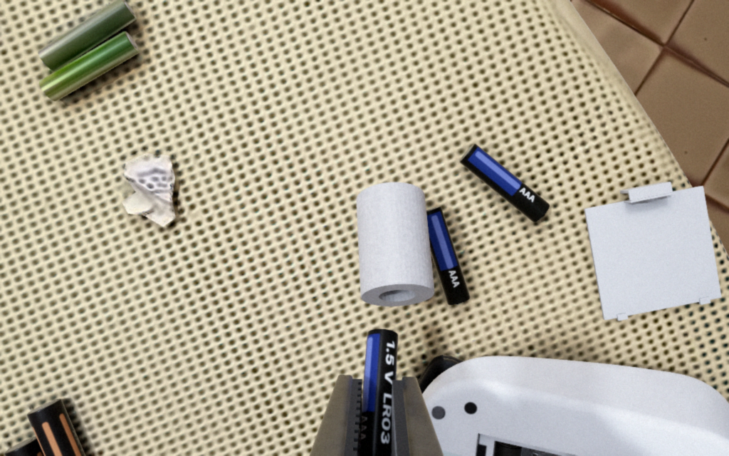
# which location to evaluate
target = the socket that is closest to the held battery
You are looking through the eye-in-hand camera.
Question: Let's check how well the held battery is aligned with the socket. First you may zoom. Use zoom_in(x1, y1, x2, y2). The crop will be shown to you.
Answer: zoom_in(260, 226, 490, 456)
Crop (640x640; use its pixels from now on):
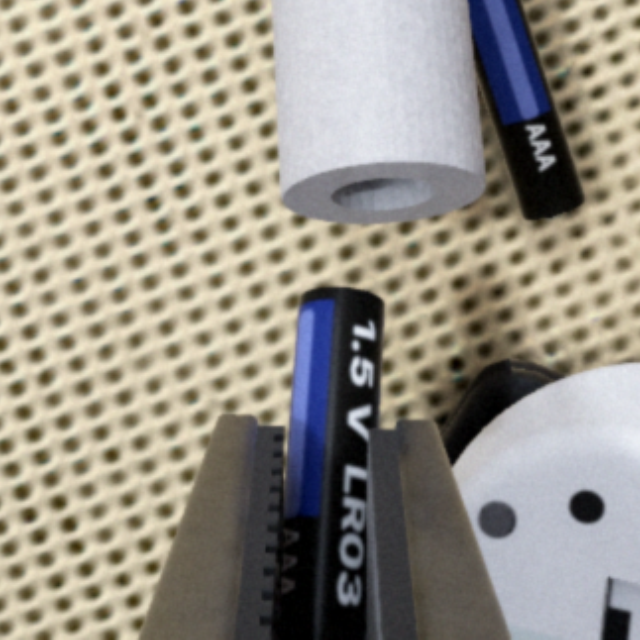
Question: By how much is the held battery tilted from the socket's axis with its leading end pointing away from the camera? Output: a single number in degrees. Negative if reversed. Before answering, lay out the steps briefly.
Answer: If it were straight, the held battery would be seen about 76° from end-on
It's seen about 71° from end-on
Its tail end leans 76 - 71 = 5° nearer to the camera, so its leading end points further from the camera
=> +5
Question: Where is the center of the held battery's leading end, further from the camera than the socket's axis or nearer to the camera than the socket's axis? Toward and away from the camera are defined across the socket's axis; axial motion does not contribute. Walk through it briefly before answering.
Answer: Leading end at (342, 297), socket at (383, 194)
Gap along the axis ≈ 10.4 mm
Pushed straight in, it lands at (337, 215)
Its miss has a component of 17.7 px further from the camera
Scale that way ≈ 2.42 px/mm
Offset = 17.7 / 2.42 = 7.3 mm
=> Further
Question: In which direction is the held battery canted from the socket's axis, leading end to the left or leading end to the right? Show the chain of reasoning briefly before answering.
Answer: Leading end at (342, 297)
30 mm back along its center line: (325, 553)
If it were straight, that would be at (358, 557)
The difference has a component of 31.9 px to the left
At about 8.83 px/mm, that's 31.9 / 8.83 = 3.6 mm
Its tail end leans asin(3.6 / 30) = 7° that way, so its leading end points to the right
=> Right
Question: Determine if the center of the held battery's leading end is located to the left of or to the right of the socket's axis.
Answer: Left
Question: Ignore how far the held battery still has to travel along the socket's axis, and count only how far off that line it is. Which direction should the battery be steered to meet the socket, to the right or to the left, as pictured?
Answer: It should be steered to the right.
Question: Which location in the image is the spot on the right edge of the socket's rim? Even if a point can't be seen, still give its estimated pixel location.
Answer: (436, 191)
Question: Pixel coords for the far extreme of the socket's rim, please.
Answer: (384, 210)
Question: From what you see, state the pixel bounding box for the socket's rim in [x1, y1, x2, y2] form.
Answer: [331, 177, 436, 210]
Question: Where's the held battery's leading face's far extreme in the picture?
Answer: (343, 311)
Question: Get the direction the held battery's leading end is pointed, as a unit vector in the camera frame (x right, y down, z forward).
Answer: [0.08, -0.86, 0.50]
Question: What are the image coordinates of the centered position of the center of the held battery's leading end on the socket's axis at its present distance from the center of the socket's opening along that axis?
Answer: (390, 279)
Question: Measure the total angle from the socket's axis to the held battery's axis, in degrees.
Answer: 9
